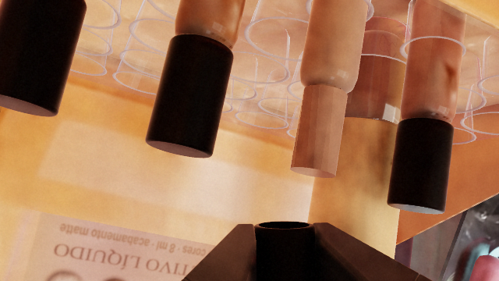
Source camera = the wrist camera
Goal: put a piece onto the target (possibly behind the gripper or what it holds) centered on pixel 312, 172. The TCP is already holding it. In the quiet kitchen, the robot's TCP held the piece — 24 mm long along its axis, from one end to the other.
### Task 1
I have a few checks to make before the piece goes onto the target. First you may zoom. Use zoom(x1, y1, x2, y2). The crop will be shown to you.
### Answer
zoom(240, 121, 400, 281)
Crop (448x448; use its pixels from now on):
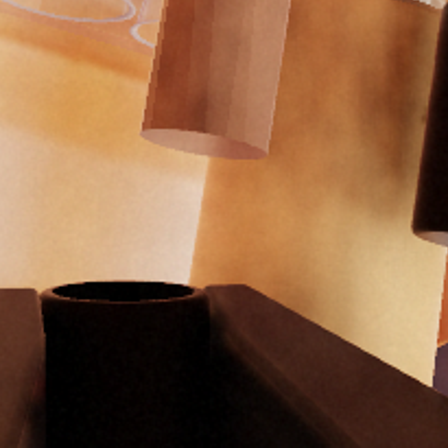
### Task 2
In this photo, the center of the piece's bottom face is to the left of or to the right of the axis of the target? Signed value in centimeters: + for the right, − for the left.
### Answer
-0.5
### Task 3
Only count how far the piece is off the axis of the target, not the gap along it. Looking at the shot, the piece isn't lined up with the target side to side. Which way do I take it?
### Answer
Right
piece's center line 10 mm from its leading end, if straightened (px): (102, 409)
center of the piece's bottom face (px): (123, 290)
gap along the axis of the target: 1.3 cm
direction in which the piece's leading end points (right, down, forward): [-0.01, -1.00, 0.05]
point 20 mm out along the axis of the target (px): (163, 382)
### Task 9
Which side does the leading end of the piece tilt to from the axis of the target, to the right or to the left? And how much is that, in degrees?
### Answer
left, 10°
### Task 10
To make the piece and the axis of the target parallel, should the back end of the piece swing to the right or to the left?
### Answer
left
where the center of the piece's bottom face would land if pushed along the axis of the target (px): (149, 140)
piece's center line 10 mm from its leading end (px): (125, 409)
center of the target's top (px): (202, 144)
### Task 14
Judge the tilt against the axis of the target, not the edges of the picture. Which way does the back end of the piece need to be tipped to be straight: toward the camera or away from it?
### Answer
The back end needs to be tipped toward the camera.
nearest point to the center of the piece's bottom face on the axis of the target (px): (177, 299)
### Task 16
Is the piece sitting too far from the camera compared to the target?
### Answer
Yes
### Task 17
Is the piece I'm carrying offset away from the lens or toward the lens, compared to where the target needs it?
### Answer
It's offset away from the lens.
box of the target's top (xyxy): [138, 129, 266, 159]
